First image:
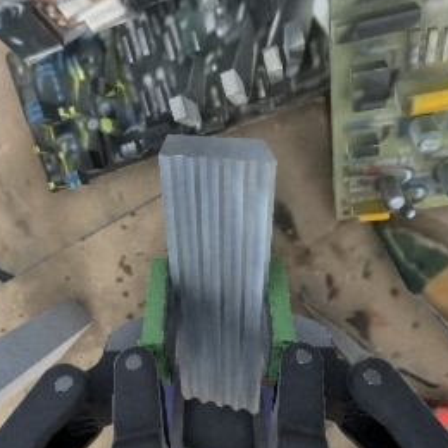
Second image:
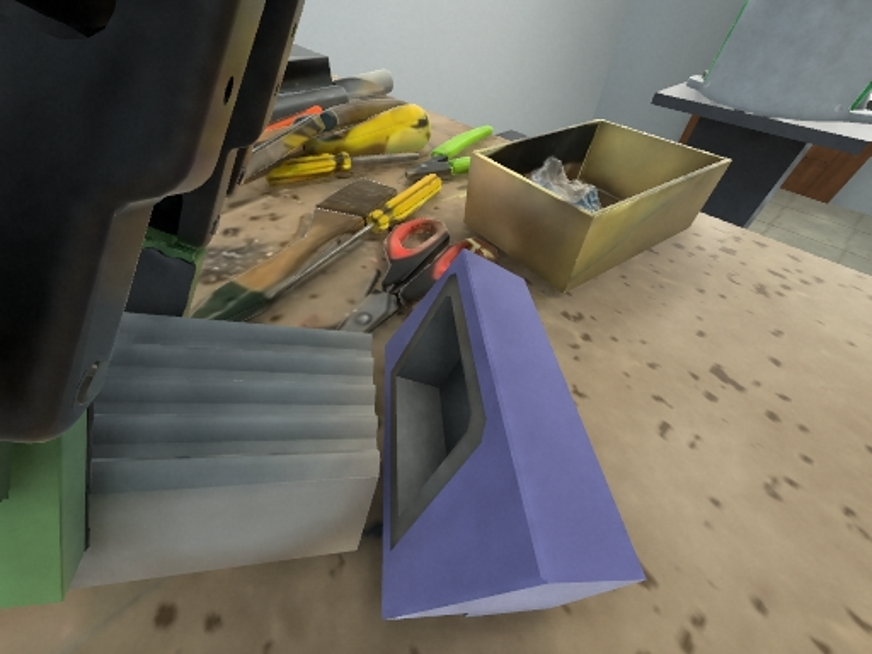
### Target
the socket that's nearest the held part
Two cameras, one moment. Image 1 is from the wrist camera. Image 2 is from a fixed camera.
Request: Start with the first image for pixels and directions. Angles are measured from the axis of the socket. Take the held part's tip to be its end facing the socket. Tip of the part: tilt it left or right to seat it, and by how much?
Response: Left by 2°
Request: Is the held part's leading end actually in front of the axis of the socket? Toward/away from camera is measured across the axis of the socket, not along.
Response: no
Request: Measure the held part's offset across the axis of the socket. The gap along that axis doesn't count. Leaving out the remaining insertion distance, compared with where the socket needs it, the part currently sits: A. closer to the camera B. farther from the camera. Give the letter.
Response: B
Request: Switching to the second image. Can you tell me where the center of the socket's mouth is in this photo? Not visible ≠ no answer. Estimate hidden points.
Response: (426, 395)
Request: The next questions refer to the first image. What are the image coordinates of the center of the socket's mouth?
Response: (217, 421)
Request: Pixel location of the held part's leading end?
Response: (218, 379)
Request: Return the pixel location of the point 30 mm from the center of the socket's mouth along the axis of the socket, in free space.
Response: (218, 394)
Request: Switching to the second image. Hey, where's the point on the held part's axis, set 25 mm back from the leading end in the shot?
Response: (247, 436)
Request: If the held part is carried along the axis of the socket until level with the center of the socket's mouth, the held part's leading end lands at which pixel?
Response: (394, 439)
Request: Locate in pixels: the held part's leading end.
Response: (364, 434)
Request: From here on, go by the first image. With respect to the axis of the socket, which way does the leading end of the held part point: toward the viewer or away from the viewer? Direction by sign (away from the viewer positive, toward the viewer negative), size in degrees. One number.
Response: -15
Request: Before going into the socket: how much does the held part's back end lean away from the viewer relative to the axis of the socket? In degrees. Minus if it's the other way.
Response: 15
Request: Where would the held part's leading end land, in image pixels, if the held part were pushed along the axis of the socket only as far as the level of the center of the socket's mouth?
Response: (218, 387)
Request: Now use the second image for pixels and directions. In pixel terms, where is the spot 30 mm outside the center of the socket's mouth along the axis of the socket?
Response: (293, 361)
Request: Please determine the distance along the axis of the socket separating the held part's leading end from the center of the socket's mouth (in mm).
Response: 8 mm
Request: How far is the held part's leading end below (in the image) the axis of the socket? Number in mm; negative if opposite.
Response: 11
